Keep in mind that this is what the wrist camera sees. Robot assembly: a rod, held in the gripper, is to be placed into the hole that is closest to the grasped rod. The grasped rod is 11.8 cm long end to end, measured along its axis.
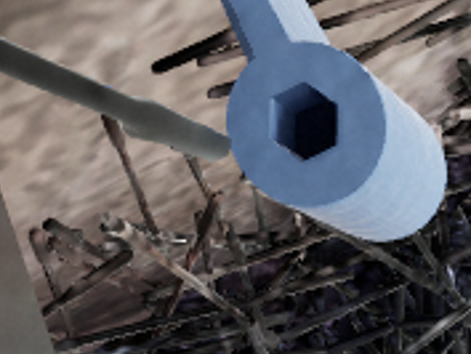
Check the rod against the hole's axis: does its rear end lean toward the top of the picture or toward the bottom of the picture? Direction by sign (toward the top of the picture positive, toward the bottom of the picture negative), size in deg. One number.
-1
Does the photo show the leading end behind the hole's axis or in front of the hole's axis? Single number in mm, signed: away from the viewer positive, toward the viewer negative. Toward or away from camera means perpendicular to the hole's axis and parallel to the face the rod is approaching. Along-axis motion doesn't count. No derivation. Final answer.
2.2
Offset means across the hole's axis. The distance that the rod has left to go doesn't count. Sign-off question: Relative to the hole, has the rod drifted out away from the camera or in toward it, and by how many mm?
Out away from the camera, 2.2 mm
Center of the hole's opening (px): [302, 121]
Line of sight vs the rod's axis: 22°
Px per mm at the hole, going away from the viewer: 8.2
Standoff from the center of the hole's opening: 13.8 mm
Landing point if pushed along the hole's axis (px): [260, 168]
